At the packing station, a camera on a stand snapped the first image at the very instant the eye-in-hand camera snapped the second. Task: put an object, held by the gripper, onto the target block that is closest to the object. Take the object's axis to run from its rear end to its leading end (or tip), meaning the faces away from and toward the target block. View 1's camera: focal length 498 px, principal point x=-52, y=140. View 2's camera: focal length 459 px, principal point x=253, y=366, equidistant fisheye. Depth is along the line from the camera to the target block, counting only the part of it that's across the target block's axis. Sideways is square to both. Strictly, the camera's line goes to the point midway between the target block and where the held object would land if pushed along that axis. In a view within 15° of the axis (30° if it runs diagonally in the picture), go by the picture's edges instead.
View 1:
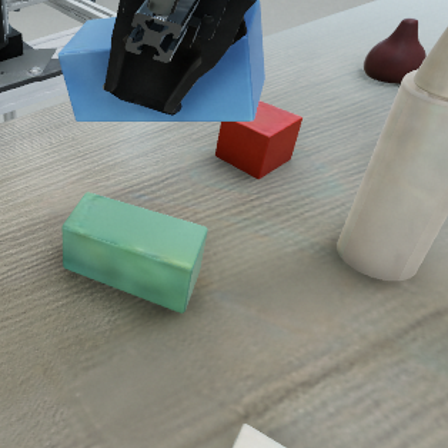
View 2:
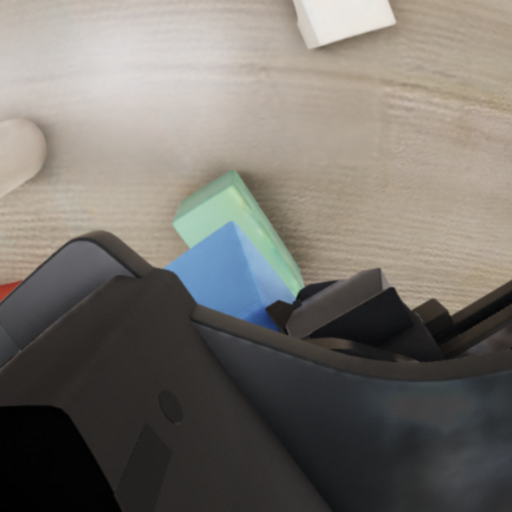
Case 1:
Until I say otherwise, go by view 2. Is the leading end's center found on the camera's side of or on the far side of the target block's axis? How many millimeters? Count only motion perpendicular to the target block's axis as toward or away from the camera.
camera's side, 13.1 mm
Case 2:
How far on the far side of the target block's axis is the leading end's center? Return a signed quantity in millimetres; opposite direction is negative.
-13.1
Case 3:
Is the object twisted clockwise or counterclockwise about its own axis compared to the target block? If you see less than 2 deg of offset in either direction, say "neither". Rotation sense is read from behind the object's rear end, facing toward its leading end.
neither
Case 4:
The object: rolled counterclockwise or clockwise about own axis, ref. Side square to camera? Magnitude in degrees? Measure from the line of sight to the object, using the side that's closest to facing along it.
counterclockwise, 19 deg
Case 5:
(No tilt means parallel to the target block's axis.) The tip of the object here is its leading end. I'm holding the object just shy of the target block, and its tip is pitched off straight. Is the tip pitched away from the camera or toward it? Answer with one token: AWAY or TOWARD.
TOWARD
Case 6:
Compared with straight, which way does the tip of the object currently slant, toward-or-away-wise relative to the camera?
Toward the camera
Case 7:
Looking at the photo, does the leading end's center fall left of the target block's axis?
no
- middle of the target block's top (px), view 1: x=132, y=226
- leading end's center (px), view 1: x=165, y=101
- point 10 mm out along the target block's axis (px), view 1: x=134, y=209
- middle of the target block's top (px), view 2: x=242, y=262
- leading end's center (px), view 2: x=254, y=332
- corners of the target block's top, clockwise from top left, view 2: x=169, y=223, x=234, y=182, x=309, y=299, x=249, y=331
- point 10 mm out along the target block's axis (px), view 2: x=243, y=272
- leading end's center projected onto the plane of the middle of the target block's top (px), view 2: x=246, y=230
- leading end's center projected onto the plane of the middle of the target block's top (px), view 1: x=150, y=245
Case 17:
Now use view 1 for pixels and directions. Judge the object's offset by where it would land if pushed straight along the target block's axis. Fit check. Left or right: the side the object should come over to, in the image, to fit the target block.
Left
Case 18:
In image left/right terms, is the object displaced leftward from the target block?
No
